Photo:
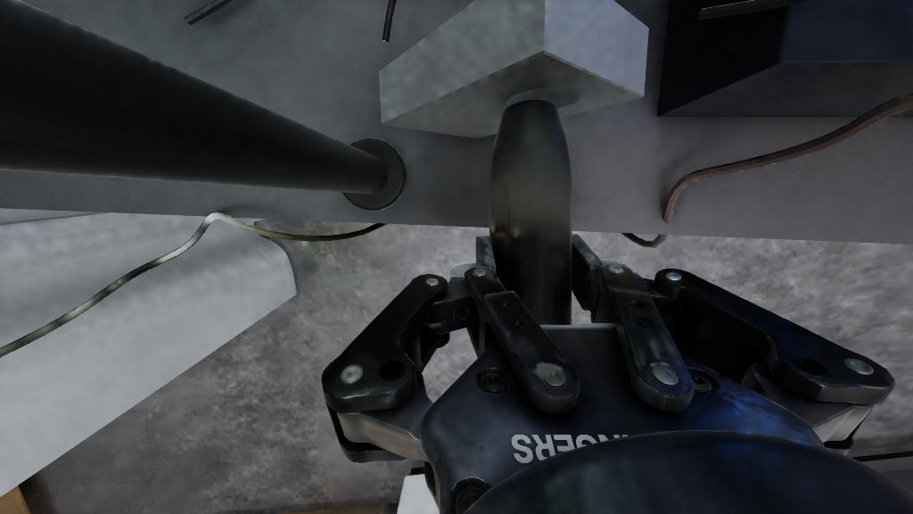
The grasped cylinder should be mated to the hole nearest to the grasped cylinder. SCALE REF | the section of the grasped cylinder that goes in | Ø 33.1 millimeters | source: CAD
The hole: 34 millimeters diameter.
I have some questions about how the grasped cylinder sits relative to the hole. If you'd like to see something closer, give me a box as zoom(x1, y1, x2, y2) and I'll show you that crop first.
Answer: zoom(340, 40, 720, 420)
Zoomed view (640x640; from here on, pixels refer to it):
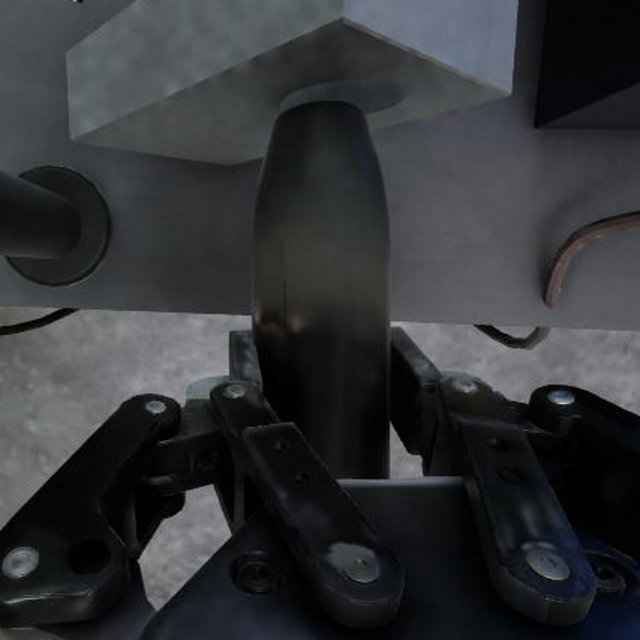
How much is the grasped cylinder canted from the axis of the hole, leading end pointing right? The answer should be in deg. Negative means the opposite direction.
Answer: -1
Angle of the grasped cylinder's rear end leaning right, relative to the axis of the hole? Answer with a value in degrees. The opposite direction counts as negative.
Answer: 1
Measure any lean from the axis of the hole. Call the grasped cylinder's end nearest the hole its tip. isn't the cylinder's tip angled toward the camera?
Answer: no
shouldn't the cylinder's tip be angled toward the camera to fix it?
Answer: yes
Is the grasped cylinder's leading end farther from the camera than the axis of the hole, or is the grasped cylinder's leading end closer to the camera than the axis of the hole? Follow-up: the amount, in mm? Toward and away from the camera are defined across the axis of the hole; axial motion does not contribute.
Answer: 0.1 mm farther
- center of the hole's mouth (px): (342, 101)
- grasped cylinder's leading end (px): (318, 115)
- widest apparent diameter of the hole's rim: 128 px
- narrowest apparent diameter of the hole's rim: 37 px
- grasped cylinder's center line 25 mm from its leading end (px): (318, 205)
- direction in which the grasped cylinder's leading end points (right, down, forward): [-0.02, -1.00, -0.07]
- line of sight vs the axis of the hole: 74 degrees
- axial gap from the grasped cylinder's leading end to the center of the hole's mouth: 3.2 mm
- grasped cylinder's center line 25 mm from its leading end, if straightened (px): (316, 207)
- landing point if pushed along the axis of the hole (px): (318, 103)
